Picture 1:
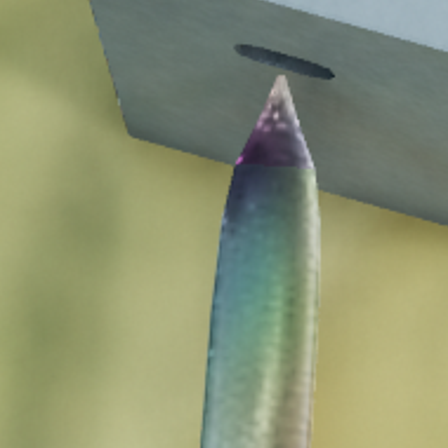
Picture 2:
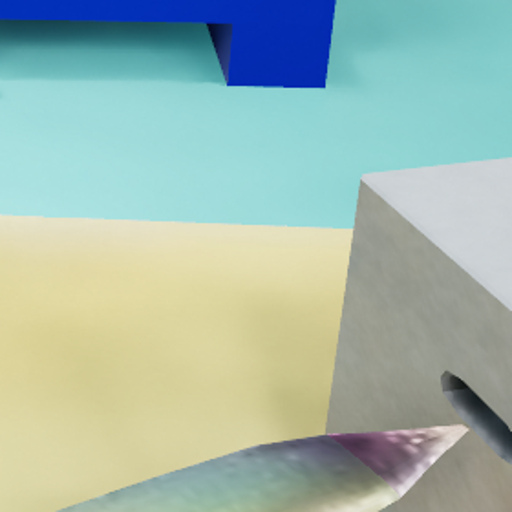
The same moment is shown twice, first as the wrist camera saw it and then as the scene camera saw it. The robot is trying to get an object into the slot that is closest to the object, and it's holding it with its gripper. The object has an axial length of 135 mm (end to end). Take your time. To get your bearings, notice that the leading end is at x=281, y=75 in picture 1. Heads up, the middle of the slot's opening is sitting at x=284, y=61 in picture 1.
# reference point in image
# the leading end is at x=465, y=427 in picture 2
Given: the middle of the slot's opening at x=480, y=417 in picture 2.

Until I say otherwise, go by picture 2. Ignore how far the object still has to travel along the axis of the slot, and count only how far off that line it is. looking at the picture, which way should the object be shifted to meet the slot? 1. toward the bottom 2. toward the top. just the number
2
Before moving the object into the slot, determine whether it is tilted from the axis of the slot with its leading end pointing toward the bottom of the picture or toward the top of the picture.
Up
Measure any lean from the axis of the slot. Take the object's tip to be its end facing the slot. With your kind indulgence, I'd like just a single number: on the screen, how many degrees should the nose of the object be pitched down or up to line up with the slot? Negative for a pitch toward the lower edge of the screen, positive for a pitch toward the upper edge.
-9°
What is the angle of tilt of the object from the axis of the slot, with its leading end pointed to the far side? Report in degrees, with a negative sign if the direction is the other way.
9
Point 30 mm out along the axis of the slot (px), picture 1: x=223, y=241
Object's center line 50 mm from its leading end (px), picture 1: x=257, y=399
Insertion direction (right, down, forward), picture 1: [0.27, -0.93, 0.27]
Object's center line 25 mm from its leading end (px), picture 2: x=285, y=491
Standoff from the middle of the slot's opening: 2 mm
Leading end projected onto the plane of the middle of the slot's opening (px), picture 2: x=479, y=425
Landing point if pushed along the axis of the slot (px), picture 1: x=284, y=65
